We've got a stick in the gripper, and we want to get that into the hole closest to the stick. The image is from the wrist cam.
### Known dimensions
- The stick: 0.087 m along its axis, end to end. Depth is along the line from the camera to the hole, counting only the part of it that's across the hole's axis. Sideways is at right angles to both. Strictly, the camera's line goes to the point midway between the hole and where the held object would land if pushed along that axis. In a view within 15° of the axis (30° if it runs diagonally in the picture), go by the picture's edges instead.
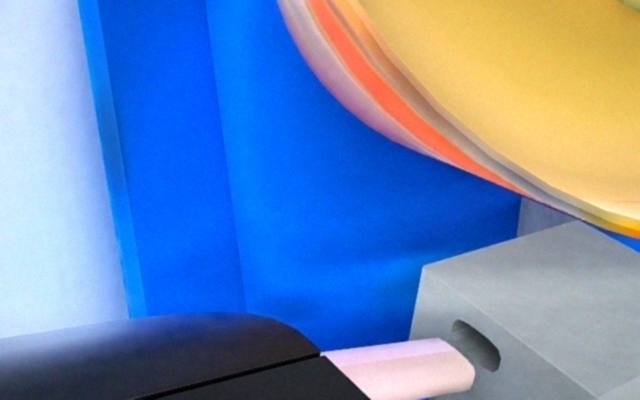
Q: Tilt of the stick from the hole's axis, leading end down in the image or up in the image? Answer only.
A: Down
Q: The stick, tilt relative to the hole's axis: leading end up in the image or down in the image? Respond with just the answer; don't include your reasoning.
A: Down
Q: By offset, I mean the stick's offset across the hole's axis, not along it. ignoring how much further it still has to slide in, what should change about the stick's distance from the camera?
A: make it farther
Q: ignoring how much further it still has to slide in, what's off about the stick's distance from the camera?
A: it's too close
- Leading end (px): (458, 362)
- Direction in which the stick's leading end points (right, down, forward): [0.85, 0.01, 0.52]
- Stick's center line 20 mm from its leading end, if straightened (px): (370, 398)
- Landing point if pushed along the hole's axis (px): (488, 350)
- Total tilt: 10.4 degrees
